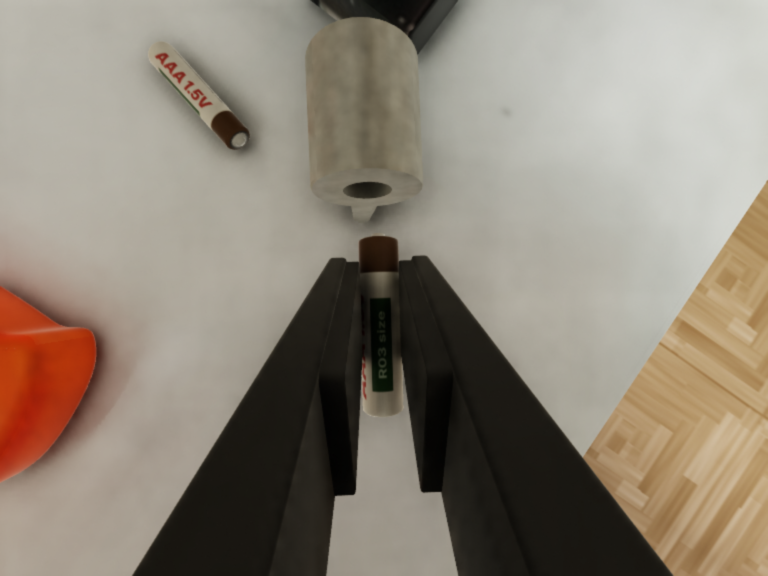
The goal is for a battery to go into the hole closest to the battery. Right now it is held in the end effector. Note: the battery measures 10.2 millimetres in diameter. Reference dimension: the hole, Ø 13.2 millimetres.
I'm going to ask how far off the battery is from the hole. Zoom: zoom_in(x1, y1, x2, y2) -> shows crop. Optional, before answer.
zoom_in(220, 100, 540, 420)
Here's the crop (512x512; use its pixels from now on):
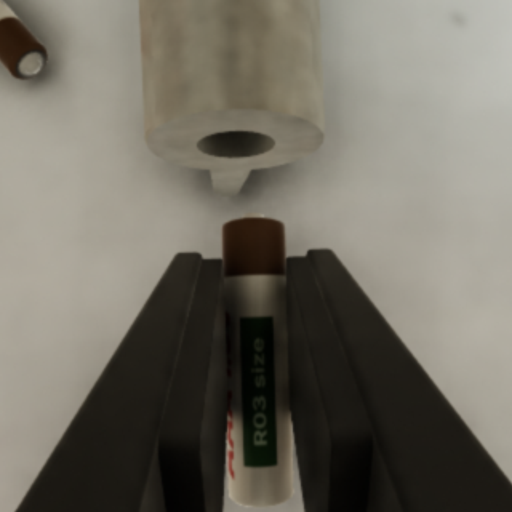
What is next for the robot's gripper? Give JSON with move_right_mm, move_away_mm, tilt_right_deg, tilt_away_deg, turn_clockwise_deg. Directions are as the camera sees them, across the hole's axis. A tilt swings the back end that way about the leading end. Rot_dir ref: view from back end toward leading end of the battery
{"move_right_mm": -2.2, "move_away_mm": 4.6, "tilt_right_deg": 1, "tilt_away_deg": 1, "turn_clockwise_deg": 0}
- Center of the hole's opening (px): [236, 145]
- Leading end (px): [252, 215]
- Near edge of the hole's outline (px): [234, 130]
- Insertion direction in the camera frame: [-0.04, -1.00, 0.01]
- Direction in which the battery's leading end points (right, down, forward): [-0.03, -1.00, 0.03]
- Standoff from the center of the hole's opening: 12.8 mm
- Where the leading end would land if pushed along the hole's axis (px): [249, 135]
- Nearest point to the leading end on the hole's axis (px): [239, 220]
